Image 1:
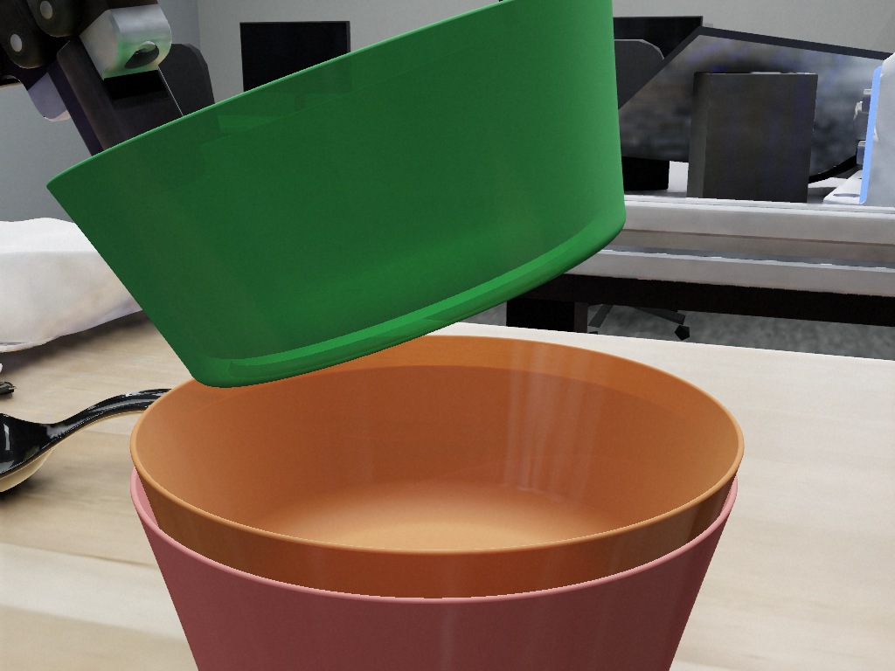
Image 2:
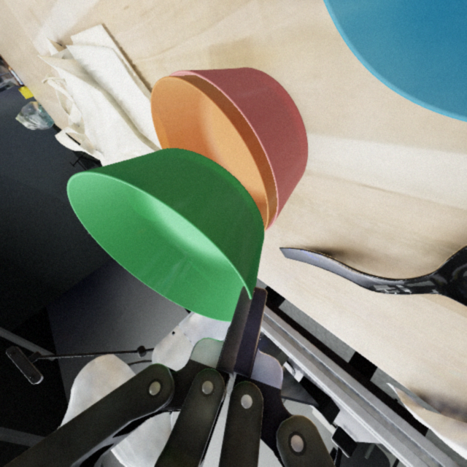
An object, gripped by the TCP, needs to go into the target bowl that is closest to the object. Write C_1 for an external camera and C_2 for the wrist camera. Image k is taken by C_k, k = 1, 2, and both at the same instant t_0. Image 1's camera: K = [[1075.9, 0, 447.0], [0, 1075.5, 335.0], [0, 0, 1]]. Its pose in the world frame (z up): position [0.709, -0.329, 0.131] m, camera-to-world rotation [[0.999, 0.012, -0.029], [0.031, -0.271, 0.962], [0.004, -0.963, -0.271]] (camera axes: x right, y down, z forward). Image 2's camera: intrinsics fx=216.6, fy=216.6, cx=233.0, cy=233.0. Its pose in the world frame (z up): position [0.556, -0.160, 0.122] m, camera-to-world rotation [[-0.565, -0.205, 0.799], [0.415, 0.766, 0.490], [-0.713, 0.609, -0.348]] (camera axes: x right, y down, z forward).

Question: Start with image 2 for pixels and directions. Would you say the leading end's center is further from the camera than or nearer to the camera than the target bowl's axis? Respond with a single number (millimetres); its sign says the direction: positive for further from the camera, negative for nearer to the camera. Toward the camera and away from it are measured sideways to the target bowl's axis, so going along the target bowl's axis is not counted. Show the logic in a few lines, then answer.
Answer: Image 2: leading end at (201, 213), target bowl at (205, 173)
Image 1: leading end at (411, 299), target bowl at (437, 418)
Let g be the gap along the axis, d the offset away from image 2's camera, and s the offset downward in image 2
s ≈ 20.7 mm
In image 2 it looks 17.4 mm out along the axis: 0.91 g + 0.4 d - 0.03 s = 17.4
In image 1 it looks -5.7 mm across the axis (right is positive): 0.96 d - 0.27 s = -5.7
Solving: g = 19.9 mm, d = -0.1 mm
Answer: -0.1
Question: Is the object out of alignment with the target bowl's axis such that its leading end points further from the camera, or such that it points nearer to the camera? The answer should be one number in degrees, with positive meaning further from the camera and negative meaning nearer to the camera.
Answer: 18
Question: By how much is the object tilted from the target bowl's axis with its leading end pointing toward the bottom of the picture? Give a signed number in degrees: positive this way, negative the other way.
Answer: -9
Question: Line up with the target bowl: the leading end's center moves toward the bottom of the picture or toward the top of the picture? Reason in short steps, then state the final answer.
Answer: Leading end at (201, 213), target bowl at (205, 173)
Gap along the axis ≈ 19.8 mm
Pushed straight in, it lands at (222, 197)
Its miss has a component of 29.0 px toward the bottom of the picture
Scale that way ≈ 1.4 px/mm
Offset = 29.0 / 1.4 = 20.7 mm
Answer: Up
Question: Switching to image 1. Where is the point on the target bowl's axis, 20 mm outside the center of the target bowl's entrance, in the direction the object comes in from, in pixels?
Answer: (437, 322)
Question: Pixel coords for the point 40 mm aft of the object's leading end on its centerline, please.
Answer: (344, 120)
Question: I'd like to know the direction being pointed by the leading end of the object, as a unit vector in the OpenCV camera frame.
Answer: [0.34, 0.92, 0.19]
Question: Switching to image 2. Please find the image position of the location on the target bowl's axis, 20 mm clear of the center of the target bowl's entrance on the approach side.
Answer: (183, 188)
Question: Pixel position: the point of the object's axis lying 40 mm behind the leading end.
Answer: (166, 254)
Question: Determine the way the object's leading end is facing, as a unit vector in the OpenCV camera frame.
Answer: [0.45, -0.68, 0.58]
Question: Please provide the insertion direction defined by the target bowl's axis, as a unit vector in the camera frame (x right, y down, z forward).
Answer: [0.71, -0.61, 0.35]
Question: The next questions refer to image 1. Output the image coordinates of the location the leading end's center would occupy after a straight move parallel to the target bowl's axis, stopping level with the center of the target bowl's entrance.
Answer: (411, 386)
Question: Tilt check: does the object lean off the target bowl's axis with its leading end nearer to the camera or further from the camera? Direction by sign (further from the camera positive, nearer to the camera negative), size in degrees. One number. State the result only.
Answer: -4
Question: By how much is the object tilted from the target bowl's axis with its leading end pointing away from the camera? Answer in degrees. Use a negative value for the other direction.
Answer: -4
